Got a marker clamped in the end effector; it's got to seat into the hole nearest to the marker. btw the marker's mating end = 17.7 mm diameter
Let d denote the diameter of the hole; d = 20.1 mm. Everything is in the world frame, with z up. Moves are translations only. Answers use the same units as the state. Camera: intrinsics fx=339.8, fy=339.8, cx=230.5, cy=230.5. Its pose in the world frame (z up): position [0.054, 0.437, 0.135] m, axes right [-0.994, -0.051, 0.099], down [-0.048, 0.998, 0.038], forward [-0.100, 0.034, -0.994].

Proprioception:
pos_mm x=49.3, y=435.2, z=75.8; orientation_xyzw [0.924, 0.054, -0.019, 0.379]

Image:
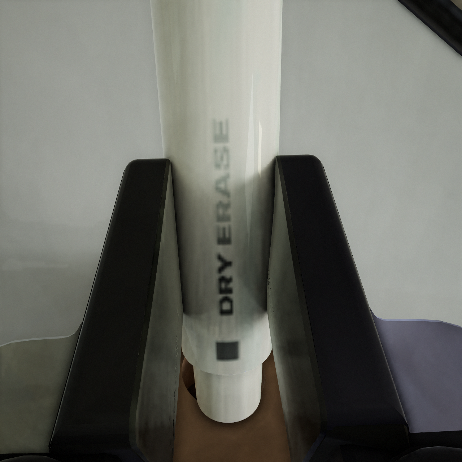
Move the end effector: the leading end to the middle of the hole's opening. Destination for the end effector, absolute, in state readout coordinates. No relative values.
x=49.5, y=434.1, z=65.1

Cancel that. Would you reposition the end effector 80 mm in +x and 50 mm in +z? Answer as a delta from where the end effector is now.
x=80.0, y=0.0, z=50.0

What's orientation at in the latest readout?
[0.924, 0.054, -0.019, 0.379]
